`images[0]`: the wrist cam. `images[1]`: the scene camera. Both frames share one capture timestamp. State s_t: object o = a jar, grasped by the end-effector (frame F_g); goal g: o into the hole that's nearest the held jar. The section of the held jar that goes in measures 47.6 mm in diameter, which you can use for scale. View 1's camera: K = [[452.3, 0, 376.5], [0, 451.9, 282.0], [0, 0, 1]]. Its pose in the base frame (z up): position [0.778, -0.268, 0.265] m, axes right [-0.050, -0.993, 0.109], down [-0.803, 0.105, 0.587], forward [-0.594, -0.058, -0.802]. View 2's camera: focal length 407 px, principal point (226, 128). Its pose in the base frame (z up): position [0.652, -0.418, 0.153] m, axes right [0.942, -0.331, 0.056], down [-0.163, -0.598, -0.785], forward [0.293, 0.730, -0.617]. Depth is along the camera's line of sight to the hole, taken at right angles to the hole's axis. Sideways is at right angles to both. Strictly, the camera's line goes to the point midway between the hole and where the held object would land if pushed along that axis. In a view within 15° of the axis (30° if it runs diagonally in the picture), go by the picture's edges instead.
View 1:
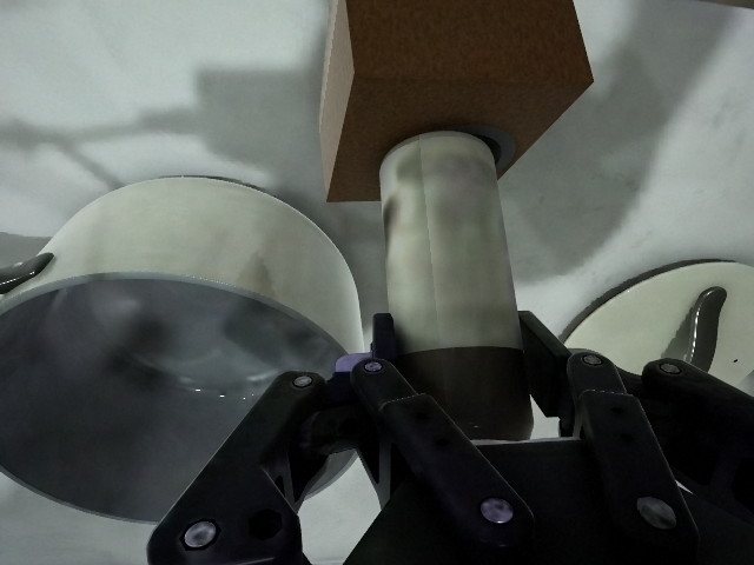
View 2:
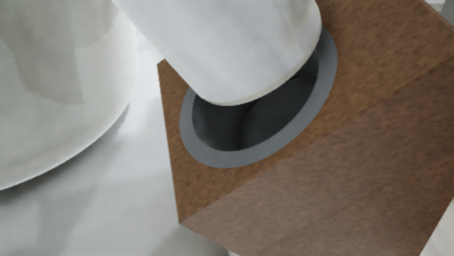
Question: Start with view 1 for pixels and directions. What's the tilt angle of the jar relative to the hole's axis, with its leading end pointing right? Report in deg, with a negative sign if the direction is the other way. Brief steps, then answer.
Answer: Leading end at (435, 163)
50 mm back along its center line: (444, 277)
If it were straight, that would be at (453, 279)
The difference has a component of 8.5 px left
At about 2.64 px/mm, that's 8.5 / 2.64 = 3.2 mm
Its rear end leans asin(3.2 / 50) = 4° that way, so its leading end points right
Answer: +4
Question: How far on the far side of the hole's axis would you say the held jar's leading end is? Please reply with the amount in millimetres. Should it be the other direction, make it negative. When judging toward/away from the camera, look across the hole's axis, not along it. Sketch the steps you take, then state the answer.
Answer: View 1: leading end at (435, 163), hole at (445, 165)
View 2: leading end at (257, 54), hole at (249, 86)
Let g be the gap along the axis, d the offset away from view 1's camera, and s the offset to the right in view 1
s ≈ -3.9 mm
In view 1 it looks -1.7 mm out along the axis: 0.9 g + 0.44 d = -1.7
In view 2 it looks 9.1 mm across the axis (right is positive): -0.99 d + 0.15 s = 9.1
Solving: g = 2.9 mm, d = -9.8 mm
Answer: -9.8
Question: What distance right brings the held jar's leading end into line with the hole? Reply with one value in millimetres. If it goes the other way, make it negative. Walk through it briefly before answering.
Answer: Leading end at (435, 163), hole at (445, 165)
Gap along the axis ≈ 3.0 mm
Pushed straight in, it lands at (434, 156)
Its miss has a component of 9.4 px left
Scale that way ≈ 2.39 px/mm
Offset = 9.4 / 2.39 = 3.9 mm
Answer: +3.9
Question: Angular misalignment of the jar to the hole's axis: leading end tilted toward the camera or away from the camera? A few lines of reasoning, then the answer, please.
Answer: Leading end at (435, 163)
50 mm back along its center line: (444, 277)
If it were straight, that would be at (453, 279)
The difference has a component of 2.6 px toward the camera
At about 0.56 px/mm, that's 2.6 / 0.56 = 4.6 mm
Its rear end leans asin(4.6 / 50) = 5° that way, so its leading end points away from the camera
Answer: Away
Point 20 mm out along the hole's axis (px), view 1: (452, 207)
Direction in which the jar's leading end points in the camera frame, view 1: [-0.03, -0.95, 0.30]
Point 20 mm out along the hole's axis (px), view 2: (214, 48)
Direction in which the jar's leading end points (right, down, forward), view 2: [0.53, 0.59, 0.61]
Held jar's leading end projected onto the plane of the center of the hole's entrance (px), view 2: (262, 60)
